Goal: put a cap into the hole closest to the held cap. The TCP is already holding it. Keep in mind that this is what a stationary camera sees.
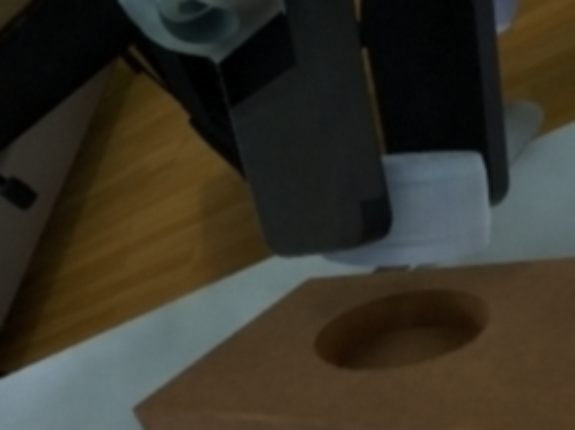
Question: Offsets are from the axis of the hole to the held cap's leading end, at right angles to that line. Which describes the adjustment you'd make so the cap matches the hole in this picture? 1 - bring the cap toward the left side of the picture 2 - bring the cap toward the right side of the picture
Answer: 1

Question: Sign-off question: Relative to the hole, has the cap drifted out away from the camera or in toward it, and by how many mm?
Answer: Out away from the camera, 6 mm

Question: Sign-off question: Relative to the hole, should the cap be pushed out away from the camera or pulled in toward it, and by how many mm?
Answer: In toward the camera, 6 mm

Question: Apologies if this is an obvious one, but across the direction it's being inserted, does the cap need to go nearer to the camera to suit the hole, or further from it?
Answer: nearer

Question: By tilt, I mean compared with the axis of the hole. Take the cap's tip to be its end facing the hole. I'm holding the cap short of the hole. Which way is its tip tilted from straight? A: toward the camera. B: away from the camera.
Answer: A

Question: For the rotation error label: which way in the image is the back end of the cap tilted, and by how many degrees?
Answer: Right, 8°
